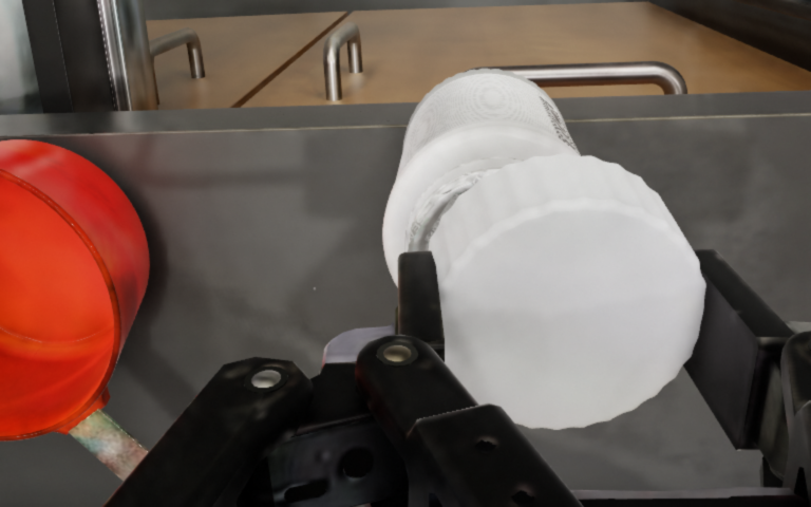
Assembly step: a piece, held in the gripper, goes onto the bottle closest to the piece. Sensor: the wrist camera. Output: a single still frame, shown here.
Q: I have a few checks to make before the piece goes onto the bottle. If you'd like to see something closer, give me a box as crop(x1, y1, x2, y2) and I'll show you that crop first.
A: crop(250, 7, 750, 507)
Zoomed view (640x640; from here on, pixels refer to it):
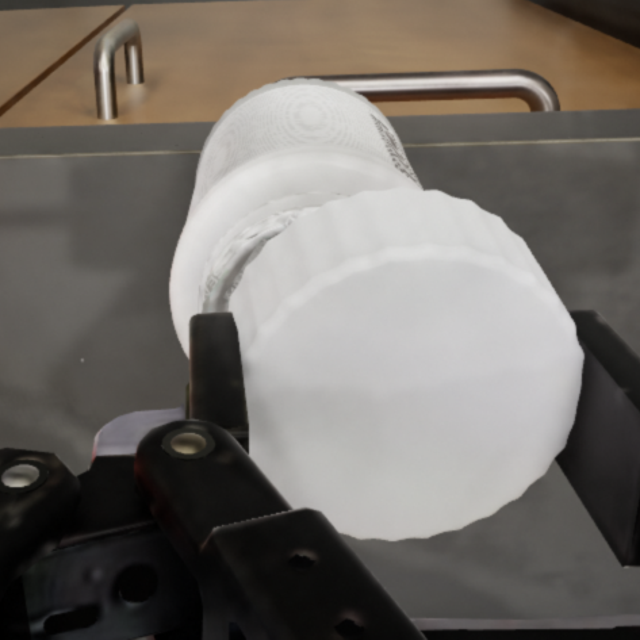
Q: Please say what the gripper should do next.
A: Tilt the piece's tail end 4° left and 9° closer to the camera, pivoting on its leading end. Shift the piece 10.2 mm left and 0.7 mm farther from the camera. Then slide it straight on.
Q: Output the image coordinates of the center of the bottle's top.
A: (317, 325)
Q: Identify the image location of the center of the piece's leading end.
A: (384, 339)
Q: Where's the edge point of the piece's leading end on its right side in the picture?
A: (548, 303)
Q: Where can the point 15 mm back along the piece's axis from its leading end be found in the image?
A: (404, 391)
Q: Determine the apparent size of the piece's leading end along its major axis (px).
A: 333 px
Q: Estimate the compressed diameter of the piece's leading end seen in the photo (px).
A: 277 px
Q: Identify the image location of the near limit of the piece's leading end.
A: (361, 190)
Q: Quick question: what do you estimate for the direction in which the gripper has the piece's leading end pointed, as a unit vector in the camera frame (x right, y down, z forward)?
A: [-0.04, -0.49, 0.87]
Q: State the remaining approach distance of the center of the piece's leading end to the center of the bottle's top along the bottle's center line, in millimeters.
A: 12.5 mm
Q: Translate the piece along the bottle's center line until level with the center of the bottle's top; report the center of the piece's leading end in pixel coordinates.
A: (377, 310)
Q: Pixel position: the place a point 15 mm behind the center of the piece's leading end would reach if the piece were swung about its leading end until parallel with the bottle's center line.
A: (395, 379)
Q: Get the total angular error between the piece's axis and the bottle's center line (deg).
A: 10°
